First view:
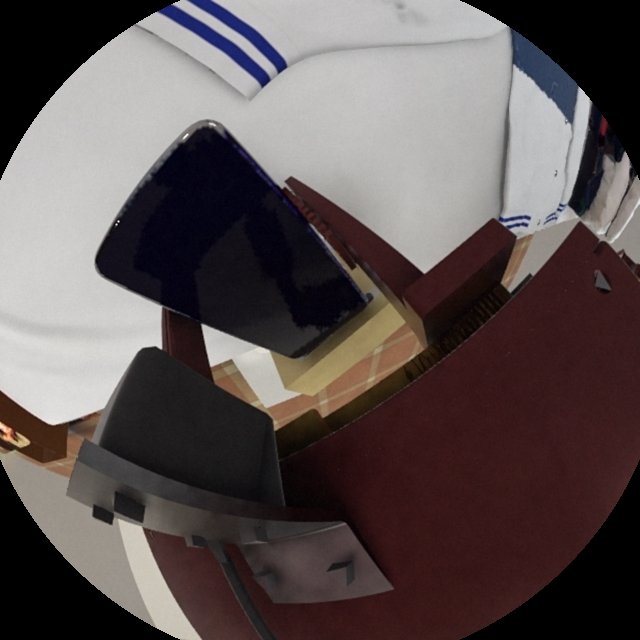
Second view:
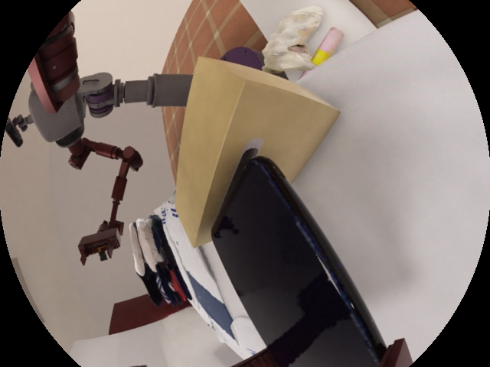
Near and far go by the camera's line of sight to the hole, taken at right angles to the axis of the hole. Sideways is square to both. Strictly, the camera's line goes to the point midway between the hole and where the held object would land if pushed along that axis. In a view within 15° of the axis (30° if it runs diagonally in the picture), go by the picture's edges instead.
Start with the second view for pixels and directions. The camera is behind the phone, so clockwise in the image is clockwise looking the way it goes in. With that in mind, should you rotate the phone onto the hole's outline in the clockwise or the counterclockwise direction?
Rotate it in the counterclockwise direction.
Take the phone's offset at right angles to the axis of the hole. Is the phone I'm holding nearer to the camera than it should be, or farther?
It's nearer than it should be.
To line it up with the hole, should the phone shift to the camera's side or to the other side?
the other side
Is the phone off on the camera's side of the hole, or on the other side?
the camera's side
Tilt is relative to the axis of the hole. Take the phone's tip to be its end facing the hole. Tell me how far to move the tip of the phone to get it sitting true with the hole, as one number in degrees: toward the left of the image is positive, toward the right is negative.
6.2°
